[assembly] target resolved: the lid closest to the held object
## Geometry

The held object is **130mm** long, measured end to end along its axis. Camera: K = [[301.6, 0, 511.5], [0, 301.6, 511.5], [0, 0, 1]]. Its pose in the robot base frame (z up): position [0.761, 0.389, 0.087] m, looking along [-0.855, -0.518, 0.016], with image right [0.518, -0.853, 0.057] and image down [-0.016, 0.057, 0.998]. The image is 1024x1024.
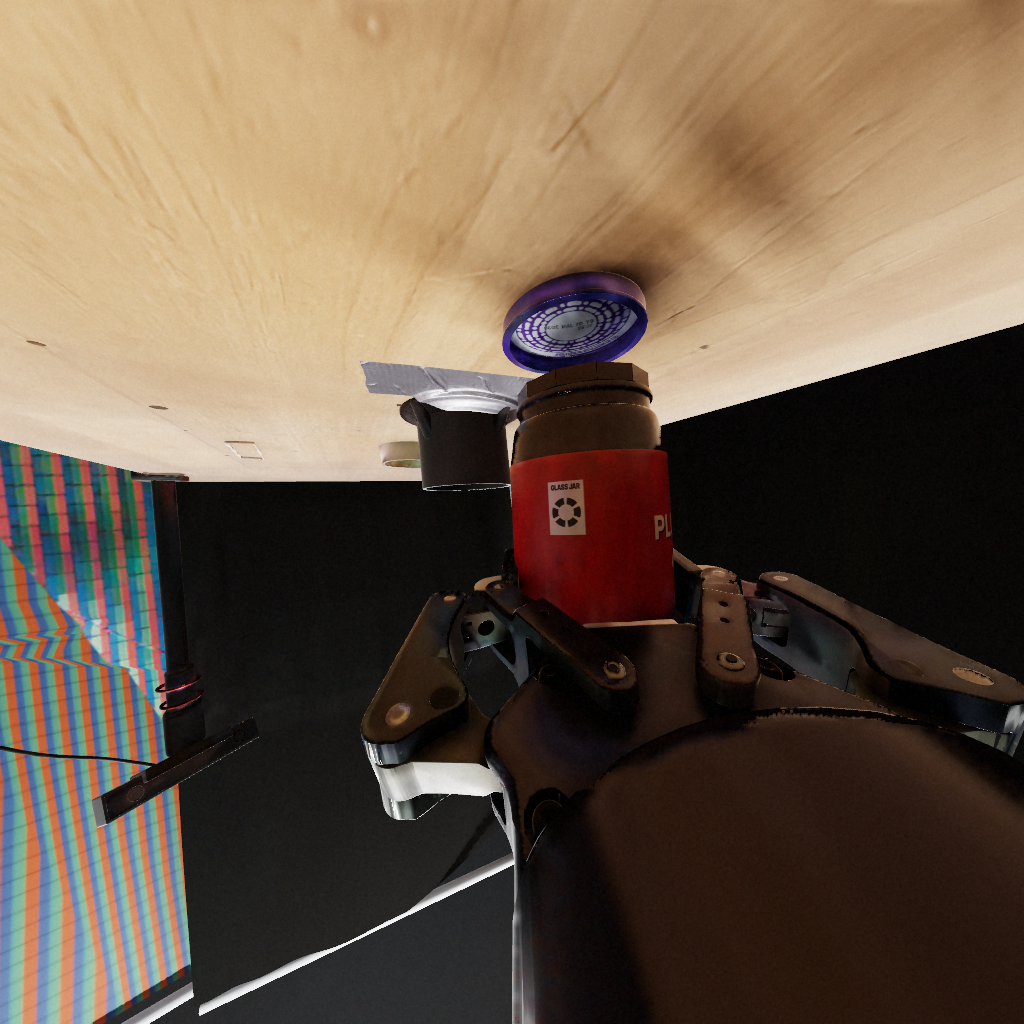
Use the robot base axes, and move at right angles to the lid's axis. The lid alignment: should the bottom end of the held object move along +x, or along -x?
-x
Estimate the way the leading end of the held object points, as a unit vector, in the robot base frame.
[0.00, 0.00, -1.00]
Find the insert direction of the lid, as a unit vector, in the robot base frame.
[0.00, 0.00, -1.00]
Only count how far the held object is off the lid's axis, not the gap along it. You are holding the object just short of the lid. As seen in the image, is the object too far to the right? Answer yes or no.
Yes
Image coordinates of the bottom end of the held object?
(579,389)
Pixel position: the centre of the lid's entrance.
(571,342)
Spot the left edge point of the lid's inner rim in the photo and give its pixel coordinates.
(510,353)
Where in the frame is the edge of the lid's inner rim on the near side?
(568,301)
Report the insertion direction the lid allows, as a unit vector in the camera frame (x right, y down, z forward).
[-0.06, -1.00, -0.02]
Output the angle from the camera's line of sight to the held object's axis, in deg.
70°
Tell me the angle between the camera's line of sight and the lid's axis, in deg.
63°
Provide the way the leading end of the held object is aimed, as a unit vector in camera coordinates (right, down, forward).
[-0.06, -1.00, -0.02]
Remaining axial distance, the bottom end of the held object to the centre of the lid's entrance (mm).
22.9 mm
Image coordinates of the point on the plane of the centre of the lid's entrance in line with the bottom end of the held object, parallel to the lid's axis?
(577,341)
